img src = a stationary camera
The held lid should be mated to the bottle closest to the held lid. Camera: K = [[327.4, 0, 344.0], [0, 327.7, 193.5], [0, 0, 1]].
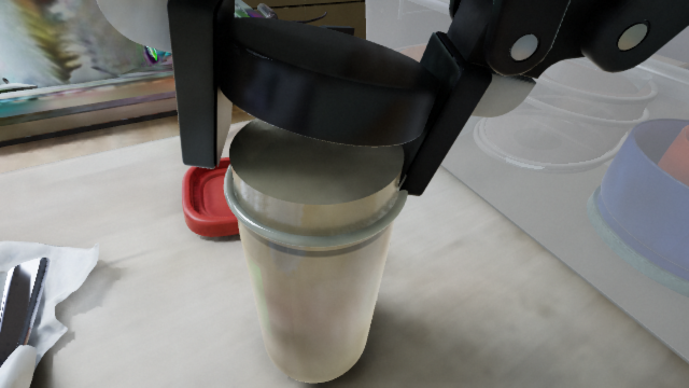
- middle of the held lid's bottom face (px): [326, 97]
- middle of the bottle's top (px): [318, 145]
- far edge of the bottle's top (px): [319, 105]
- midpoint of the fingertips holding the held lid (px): [310, 164]
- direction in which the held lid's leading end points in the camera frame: [-0.24, 0.80, 0.55]
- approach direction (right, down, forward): [-0.06, 0.75, 0.66]
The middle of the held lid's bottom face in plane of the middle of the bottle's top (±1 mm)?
no
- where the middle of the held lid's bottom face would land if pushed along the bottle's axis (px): [325, 138]
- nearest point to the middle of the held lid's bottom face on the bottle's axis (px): [319, 103]
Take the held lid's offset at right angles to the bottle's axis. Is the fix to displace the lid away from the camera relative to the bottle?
No
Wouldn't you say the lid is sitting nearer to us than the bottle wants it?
No
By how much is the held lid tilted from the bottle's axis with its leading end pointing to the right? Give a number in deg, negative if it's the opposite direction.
-10
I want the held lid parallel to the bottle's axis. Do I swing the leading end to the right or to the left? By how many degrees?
10° right
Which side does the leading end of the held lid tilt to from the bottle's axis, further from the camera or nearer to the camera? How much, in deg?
7° nearer
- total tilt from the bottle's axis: 12°
